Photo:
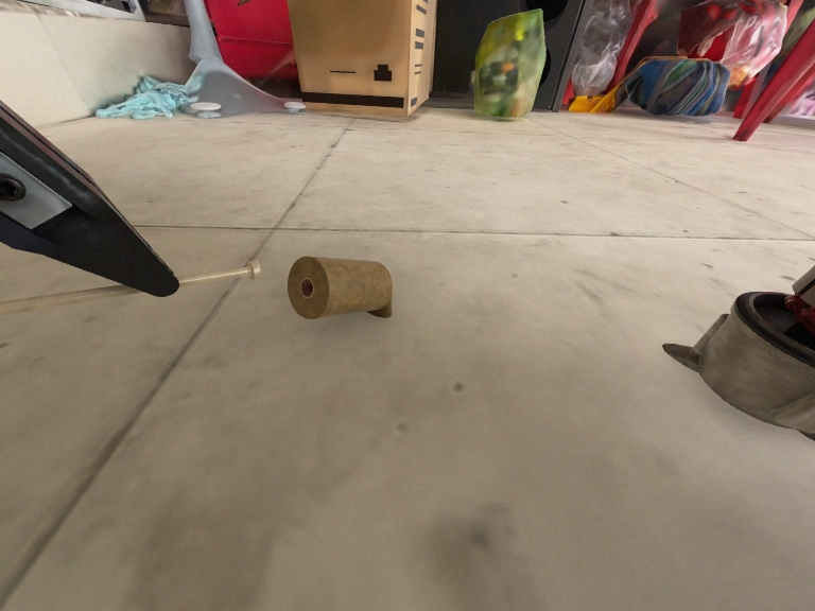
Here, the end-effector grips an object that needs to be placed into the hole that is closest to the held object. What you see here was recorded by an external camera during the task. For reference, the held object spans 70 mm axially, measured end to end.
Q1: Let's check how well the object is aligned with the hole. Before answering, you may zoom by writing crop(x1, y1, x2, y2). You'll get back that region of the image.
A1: crop(150, 170, 330, 350)
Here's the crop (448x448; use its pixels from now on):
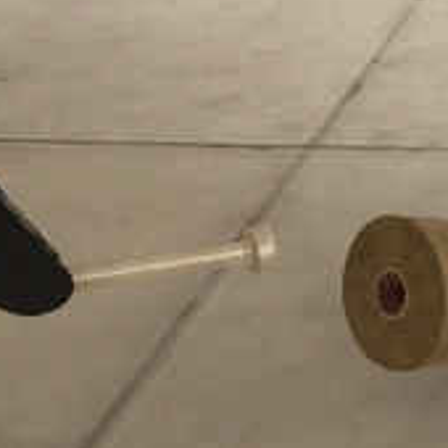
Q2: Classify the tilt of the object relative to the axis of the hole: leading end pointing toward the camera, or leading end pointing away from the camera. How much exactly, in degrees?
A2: Toward, 13°
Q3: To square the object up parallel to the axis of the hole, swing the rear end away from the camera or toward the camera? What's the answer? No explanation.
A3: Toward
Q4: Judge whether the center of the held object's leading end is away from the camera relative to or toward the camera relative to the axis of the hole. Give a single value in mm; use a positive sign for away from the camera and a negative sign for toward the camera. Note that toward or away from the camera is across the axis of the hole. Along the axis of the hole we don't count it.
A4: 1.2
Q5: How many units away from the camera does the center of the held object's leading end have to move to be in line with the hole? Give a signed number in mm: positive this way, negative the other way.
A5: -1.2
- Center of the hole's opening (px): [390, 293]
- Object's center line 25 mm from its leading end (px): [94, 275]
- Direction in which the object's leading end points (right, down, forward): [0.69, -0.24, 0.68]
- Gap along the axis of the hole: 22.9 mm
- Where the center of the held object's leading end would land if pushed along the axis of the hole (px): [385, 251]
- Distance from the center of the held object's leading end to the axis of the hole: 8.6 mm
